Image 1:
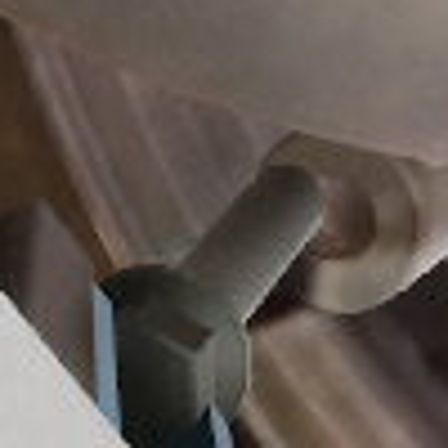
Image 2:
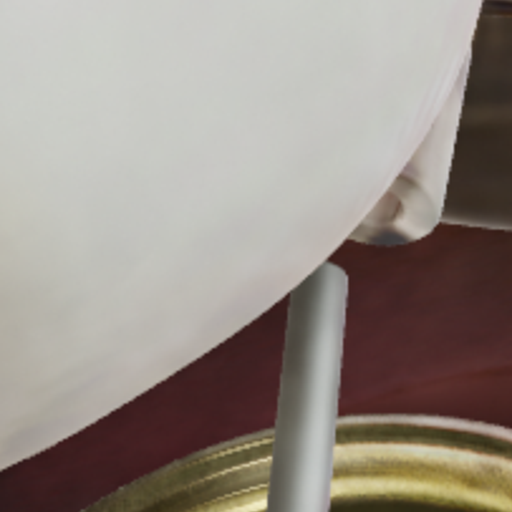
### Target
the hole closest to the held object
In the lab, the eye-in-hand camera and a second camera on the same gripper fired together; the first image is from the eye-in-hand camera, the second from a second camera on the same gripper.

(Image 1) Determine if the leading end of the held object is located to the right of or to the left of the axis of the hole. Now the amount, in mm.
right, 0.5 mm

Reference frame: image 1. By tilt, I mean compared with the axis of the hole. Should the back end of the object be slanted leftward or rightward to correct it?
It should be slanted leftward.

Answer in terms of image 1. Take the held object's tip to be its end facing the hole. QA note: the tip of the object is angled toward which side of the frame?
Left

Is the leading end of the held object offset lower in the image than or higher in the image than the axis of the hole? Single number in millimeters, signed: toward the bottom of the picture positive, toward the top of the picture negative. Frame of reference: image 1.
-4.5

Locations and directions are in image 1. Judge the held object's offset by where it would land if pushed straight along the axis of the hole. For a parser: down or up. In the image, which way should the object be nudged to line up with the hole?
down

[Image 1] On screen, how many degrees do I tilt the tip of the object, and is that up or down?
4°, down
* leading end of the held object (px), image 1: [287, 199]
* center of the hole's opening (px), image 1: [333, 221]
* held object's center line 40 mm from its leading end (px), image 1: [133, 387]
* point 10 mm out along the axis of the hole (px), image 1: [290, 252]
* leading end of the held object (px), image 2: [320, 274]
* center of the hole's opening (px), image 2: [372, 207]
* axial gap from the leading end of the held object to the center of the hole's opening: 11.8 mm
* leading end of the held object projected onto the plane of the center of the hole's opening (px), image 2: [339, 188]
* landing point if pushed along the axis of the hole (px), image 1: [338, 165]
